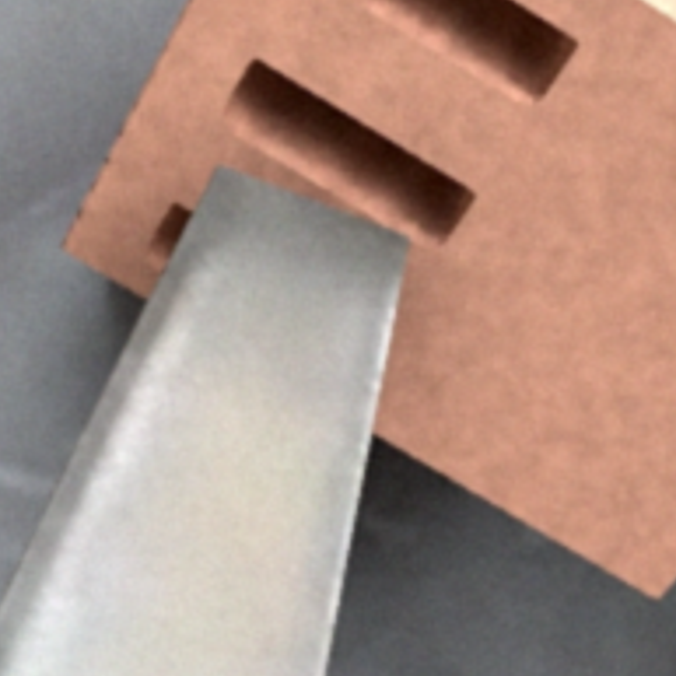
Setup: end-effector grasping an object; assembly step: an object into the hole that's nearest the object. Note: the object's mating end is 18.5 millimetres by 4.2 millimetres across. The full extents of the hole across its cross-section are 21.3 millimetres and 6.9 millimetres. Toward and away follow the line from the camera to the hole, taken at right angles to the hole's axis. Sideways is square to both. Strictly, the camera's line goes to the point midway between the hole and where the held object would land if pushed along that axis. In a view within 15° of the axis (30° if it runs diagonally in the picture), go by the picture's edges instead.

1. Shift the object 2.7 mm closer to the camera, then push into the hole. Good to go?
Not yet. Swing the object's tail end 4 degrees left, pivoting on its leading end. Twist it 9 degrees clockwise, as seen from its tail end. Then make that move, and guide it straight in.

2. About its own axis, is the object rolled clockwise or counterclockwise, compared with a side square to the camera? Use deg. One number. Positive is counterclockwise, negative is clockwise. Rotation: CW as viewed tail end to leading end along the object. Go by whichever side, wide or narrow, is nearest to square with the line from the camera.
-2

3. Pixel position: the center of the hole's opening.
[346, 158]

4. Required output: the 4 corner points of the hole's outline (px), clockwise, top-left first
[252, 55], [478, 193], [436, 255], [215, 122]

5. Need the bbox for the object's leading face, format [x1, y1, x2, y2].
[203, 162, 412, 274]

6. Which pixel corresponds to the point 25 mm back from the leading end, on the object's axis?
[246, 398]

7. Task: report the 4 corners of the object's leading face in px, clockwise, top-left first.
[216, 162], [412, 236], [396, 274], [203, 201]

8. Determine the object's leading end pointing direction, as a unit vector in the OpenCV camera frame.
[0.19, -0.66, 0.73]

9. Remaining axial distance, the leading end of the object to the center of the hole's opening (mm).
6.8 mm

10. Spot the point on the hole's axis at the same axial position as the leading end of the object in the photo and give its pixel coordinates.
[327, 195]

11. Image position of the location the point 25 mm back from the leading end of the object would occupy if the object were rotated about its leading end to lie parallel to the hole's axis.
[226, 381]

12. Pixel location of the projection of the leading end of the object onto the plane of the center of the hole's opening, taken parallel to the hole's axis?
[326, 181]
